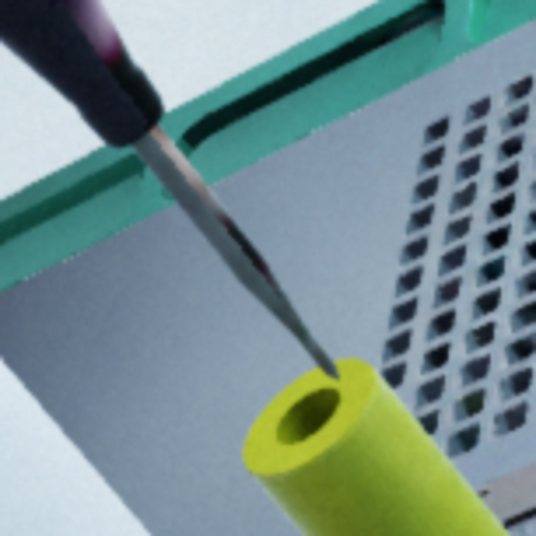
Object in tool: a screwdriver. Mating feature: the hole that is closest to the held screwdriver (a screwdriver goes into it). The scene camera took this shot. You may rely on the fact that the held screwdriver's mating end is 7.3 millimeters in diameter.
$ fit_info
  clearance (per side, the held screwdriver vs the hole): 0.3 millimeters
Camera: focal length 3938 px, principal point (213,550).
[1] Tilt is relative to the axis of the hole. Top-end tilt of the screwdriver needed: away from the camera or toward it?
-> The top end needs tilting 1.8° toward the camera.
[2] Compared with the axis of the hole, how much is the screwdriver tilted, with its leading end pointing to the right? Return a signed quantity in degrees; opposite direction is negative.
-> -1.0
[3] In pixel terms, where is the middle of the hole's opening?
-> (307,416)
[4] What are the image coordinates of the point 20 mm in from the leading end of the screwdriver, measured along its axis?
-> (224,234)
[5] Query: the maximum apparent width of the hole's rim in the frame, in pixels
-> 79 px
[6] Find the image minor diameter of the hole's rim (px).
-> 36 px
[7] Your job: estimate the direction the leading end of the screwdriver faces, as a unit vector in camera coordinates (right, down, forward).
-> [0.57, 0.69, 0.44]
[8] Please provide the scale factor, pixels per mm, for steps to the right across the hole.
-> 9.9
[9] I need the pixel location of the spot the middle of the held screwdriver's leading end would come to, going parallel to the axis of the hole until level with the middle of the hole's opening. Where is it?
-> (346,389)
